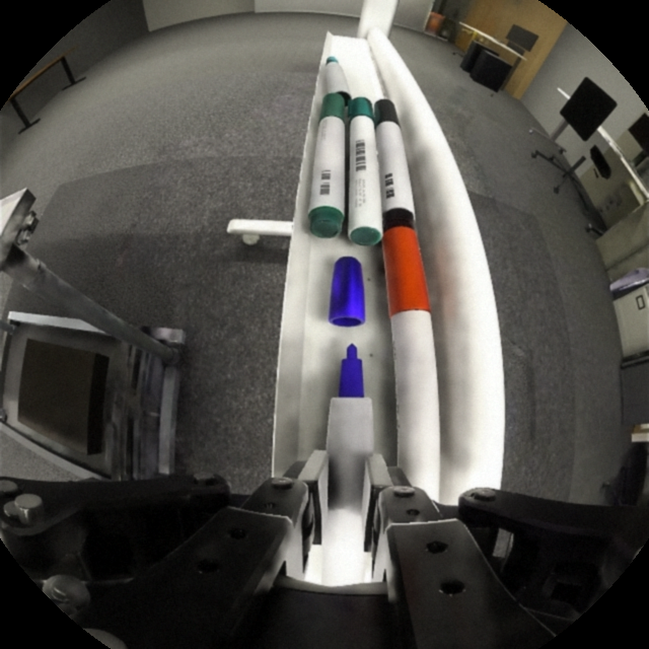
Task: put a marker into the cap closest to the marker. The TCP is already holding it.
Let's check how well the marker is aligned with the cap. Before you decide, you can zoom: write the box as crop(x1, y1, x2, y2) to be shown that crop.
crop(260, 280, 400, 420)
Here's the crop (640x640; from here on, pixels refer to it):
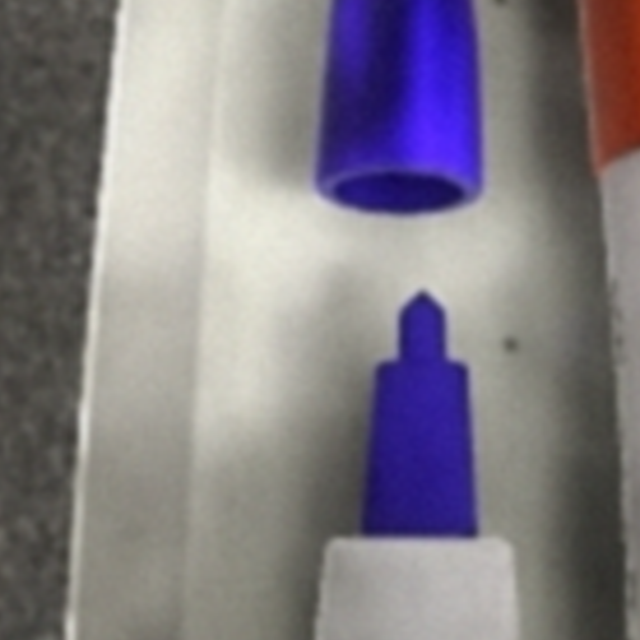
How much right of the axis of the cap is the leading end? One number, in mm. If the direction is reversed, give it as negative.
2
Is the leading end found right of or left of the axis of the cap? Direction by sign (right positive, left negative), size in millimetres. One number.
2
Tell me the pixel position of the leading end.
(422, 288)
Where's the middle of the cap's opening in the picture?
(398, 192)
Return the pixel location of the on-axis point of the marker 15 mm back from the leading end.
(420, 459)
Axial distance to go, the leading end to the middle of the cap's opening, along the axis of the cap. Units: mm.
9 mm
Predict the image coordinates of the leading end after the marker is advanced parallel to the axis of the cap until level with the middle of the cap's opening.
(424, 194)
